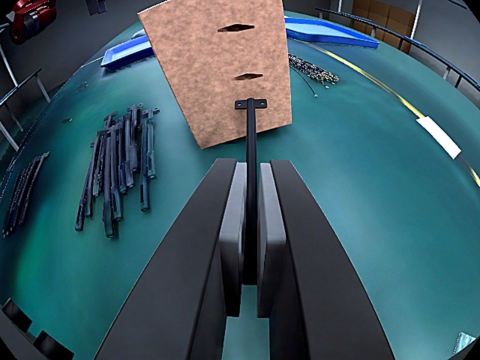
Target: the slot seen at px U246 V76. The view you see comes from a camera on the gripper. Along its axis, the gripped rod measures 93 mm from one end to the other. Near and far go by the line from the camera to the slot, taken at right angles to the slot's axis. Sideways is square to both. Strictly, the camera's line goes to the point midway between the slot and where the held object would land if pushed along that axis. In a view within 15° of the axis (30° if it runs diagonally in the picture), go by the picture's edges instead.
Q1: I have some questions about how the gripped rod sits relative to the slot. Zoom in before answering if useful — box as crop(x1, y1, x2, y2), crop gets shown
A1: crop(200, 60, 360, 220)
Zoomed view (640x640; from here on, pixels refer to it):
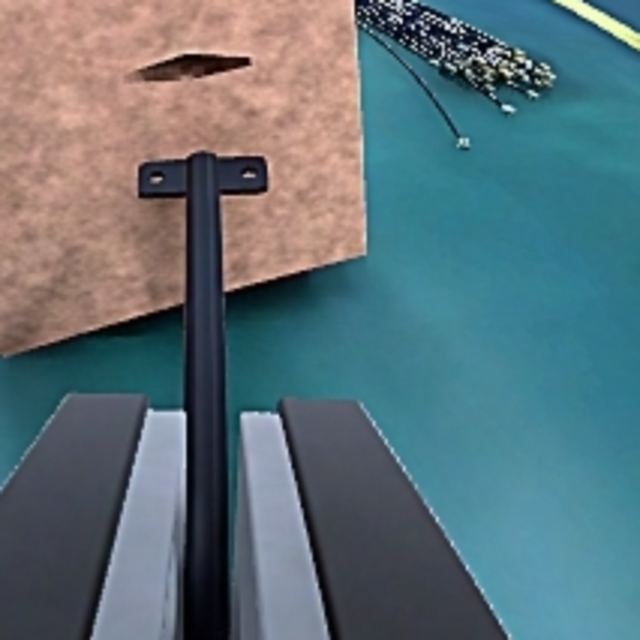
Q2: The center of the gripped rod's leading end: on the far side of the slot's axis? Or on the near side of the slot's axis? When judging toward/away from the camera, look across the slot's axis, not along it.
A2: Far side
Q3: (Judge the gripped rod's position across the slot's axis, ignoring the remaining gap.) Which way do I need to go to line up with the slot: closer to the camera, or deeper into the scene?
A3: Closer to the camera.
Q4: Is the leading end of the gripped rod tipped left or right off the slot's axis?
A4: Right
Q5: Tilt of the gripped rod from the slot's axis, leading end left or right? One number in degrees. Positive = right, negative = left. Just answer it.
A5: 15.5
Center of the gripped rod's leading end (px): x=202, y=159
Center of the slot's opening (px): x=186, y=67
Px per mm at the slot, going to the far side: 6.1
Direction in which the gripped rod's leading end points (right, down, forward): [0.03, -0.87, 0.49]
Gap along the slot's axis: 9.2 mm
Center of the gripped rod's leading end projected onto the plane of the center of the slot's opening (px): x=187, y=131
